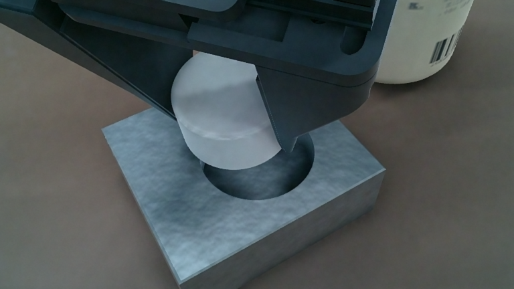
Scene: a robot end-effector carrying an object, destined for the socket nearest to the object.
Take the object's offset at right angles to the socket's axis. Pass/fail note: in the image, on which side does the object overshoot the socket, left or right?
Left

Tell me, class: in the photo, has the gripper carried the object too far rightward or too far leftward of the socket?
It has carried it too far leftward.

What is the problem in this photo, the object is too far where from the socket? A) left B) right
A

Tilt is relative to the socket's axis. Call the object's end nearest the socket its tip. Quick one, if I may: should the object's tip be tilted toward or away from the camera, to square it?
Toward

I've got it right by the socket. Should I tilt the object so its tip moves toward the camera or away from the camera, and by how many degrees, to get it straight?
Tip toward the camera, 7.5°

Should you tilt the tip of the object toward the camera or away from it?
toward

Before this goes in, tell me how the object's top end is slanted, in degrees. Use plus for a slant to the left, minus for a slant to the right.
+3.4°

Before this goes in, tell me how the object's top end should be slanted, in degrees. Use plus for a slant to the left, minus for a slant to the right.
-3.4°

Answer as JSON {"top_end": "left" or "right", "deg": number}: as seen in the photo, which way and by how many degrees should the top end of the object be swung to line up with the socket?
{"top_end": "right", "deg": 3.4}

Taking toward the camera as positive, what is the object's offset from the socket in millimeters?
-7.3 mm

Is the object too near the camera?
No

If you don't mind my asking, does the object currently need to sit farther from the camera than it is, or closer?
closer
